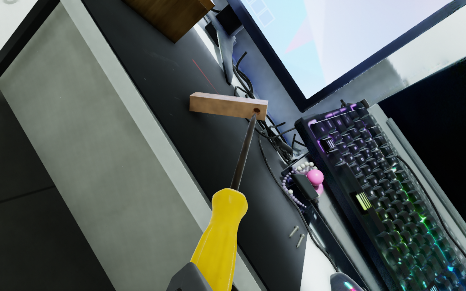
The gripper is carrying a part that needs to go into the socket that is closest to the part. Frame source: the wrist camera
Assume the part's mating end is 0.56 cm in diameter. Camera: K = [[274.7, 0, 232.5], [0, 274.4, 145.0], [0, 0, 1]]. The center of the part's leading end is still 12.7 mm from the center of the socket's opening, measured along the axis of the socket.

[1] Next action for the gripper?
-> Tilt the part's back end 3.2° right and 18.5° up in the image, pivoting on its leading end. Then slide it straight in.
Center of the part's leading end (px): (255, 113)
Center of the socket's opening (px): (256, 111)
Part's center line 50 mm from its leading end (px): (246, 144)
